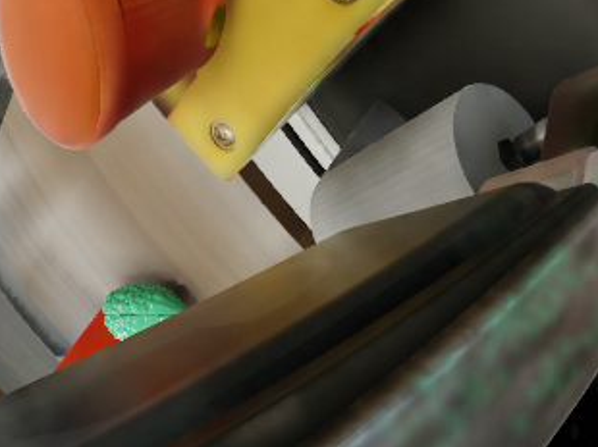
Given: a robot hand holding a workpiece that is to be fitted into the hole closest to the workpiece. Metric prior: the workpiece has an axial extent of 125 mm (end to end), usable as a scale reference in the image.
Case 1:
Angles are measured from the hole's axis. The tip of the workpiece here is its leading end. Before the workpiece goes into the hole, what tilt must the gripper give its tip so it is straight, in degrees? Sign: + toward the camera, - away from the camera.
-8°
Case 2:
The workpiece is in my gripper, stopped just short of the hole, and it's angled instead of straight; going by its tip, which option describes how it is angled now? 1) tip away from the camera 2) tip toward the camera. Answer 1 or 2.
2
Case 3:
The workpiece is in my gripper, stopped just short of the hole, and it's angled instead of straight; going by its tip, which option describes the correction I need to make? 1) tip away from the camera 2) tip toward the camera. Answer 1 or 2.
1
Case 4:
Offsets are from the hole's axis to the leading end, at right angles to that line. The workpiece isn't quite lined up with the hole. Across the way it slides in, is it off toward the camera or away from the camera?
away
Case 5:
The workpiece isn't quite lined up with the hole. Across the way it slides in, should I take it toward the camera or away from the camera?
toward
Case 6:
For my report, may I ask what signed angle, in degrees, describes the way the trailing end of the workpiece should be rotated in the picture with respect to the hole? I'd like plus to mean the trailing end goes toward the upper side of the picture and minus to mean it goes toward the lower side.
-6°
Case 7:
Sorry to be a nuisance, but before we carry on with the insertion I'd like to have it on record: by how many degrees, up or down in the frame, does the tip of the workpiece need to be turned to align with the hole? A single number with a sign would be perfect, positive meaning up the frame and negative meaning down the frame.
+6°
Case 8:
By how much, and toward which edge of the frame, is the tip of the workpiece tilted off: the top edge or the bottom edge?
6° toward the bottom edge
